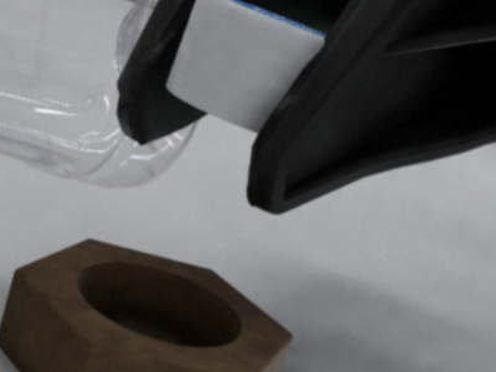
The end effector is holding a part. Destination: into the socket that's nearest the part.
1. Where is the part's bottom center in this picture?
(241, 114)
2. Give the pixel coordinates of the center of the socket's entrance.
(160, 302)
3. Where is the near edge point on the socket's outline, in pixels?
(148, 337)
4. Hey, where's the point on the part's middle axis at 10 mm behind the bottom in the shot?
(261, 62)
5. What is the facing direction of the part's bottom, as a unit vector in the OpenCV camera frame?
[-0.35, 0.88, 0.33]
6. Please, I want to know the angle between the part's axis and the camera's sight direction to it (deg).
82 deg
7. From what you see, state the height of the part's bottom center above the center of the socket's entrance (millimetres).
34 mm
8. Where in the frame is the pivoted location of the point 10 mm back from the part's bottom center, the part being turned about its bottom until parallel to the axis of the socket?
(259, 62)
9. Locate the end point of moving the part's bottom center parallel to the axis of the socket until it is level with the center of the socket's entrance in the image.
(185, 276)
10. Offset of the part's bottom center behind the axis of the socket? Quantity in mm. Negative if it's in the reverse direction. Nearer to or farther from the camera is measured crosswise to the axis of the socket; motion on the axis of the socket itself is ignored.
16
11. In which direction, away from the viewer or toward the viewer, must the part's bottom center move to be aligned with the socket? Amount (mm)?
Toward, 16 mm
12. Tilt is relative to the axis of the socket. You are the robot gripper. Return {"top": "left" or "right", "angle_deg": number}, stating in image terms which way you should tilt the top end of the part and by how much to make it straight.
{"top": "left", "angle_deg": 2}
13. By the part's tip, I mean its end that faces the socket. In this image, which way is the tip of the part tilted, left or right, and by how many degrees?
Left, 2 degrees
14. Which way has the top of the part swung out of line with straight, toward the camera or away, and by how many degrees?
Away from the camera, 3°
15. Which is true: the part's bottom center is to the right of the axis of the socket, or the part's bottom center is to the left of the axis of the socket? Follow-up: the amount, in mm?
Right, 3 mm
